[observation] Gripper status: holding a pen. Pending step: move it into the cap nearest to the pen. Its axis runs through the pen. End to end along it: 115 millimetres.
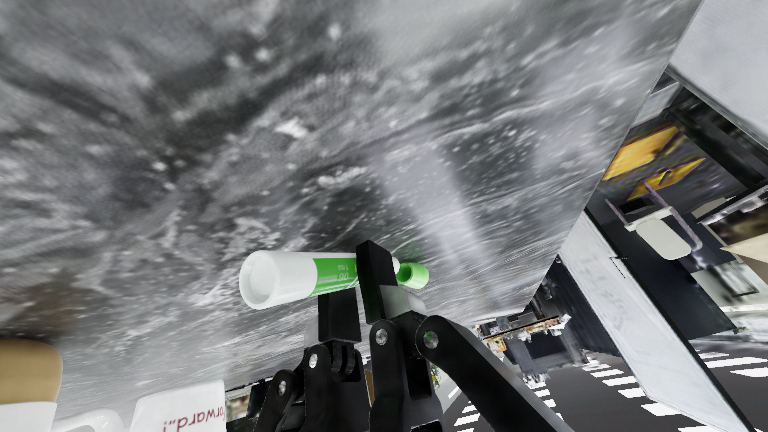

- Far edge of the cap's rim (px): (395, 270)
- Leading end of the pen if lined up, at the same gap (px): (402, 272)
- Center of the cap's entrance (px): (403, 272)
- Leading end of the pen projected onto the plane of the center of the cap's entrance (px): (399, 266)
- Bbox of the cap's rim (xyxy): [395, 263, 411, 282]
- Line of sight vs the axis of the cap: 30 deg
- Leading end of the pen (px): (398, 266)
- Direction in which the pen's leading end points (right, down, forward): [0.43, 0.13, 0.89]

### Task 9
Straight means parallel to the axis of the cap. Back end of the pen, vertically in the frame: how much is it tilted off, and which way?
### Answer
8°, down

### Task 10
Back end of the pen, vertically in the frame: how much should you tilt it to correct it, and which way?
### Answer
8°, up

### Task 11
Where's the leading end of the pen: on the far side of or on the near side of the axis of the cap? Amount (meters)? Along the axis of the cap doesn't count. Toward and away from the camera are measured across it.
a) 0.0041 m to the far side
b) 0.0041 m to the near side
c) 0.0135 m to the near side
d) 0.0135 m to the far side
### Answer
a

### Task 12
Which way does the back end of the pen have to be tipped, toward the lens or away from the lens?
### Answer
Away from the lens
